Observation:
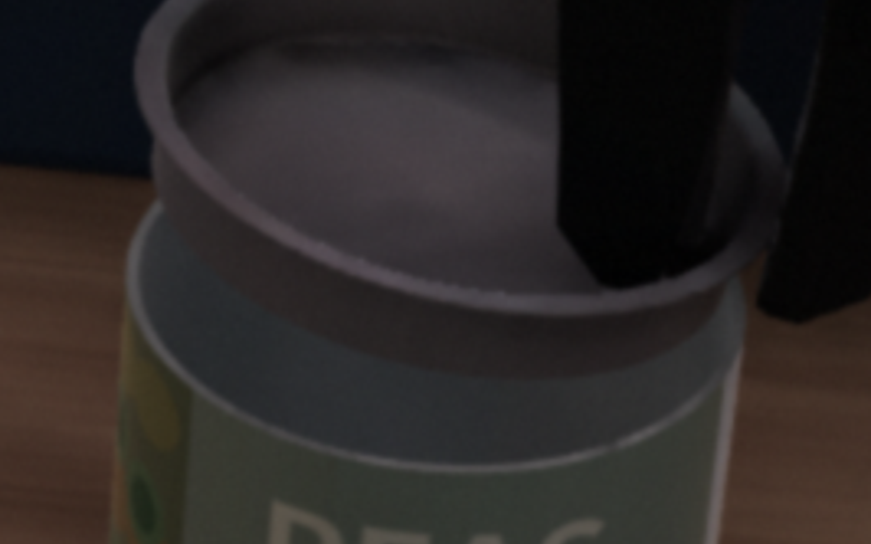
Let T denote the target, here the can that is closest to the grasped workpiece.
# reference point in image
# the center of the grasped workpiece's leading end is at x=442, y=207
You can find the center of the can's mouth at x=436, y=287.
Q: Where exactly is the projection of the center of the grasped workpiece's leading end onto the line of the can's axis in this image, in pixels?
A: x=444, y=208
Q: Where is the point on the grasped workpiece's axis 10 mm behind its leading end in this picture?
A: x=462, y=124
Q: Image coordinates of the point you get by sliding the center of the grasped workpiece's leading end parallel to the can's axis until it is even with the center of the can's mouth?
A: x=434, y=286
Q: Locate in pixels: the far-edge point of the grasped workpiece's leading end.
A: x=455, y=55
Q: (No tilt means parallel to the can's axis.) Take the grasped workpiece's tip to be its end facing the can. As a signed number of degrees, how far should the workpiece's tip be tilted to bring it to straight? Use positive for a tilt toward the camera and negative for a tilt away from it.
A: -2°
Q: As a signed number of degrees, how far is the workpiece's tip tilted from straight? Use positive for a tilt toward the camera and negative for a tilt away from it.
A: +2°
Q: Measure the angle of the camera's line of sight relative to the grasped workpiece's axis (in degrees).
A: 58
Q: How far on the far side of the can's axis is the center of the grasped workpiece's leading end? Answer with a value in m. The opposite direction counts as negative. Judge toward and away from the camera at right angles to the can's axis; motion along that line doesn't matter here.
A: 0.000
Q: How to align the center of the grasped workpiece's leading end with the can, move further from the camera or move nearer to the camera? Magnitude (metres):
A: 0.000 m
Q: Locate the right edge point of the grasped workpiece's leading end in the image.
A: x=732, y=265
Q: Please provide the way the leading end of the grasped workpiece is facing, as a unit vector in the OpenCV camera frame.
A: [-0.20, 0.84, 0.51]
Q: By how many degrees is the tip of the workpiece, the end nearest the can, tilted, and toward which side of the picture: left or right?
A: 7° to the left
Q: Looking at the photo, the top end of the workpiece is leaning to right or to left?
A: right
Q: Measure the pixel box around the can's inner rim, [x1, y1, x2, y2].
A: [136, 123, 735, 465]
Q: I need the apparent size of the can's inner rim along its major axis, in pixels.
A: 599
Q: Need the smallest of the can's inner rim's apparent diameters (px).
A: 339
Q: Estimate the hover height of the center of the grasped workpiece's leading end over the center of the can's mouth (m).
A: 0.010
